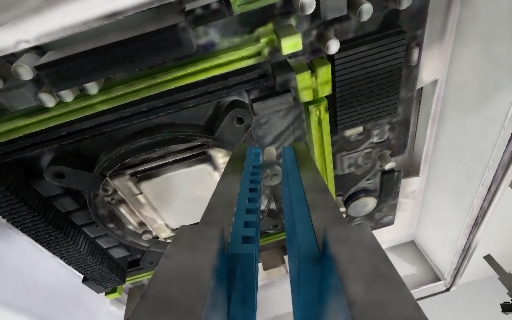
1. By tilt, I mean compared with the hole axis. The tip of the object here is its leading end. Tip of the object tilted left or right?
Right
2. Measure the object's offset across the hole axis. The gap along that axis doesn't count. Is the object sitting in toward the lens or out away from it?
in
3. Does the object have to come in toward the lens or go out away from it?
out
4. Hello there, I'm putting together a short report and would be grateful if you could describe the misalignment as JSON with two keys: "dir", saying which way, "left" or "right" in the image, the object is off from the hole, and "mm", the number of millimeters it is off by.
{"dir": "right", "mm": 7.9}
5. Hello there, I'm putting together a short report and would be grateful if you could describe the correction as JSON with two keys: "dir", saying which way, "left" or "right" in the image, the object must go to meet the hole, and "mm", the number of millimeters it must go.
{"dir": "left", "mm": 7.9}
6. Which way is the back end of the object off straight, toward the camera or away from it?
Toward the camera, by 12°.
